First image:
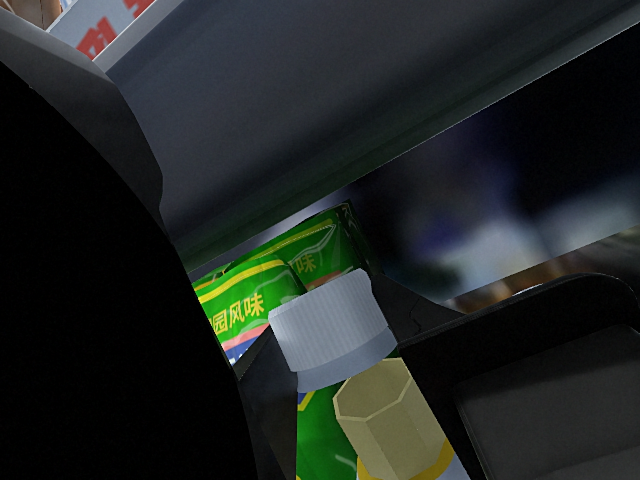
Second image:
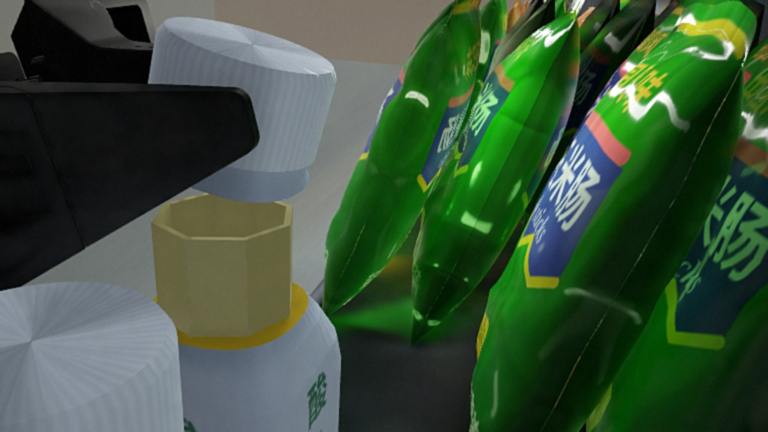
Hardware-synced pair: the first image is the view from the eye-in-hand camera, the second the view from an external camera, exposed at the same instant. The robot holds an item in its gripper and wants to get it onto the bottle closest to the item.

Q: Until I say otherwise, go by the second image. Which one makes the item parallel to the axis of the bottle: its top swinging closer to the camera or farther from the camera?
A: Farther
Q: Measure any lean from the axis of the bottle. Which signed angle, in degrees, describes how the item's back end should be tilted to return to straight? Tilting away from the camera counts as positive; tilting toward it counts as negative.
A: +6°
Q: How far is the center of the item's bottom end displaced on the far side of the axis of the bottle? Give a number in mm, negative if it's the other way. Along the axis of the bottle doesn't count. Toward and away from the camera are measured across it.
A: 2.6
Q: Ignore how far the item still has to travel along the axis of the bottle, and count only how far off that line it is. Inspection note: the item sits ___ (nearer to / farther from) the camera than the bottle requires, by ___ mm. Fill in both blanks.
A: Farther from, 2.6 mm
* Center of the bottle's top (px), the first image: (372, 386)
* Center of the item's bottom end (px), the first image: (348, 362)
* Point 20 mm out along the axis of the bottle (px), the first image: (343, 336)
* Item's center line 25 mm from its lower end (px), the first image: (316, 293)
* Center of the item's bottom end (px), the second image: (226, 161)
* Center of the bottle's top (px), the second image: (225, 213)
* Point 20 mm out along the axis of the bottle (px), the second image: (222, 125)
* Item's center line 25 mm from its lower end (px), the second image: (251, 51)
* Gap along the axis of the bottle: 11.2 mm
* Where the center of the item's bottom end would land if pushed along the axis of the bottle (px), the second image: (228, 209)
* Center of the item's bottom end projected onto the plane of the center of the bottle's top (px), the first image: (364, 390)
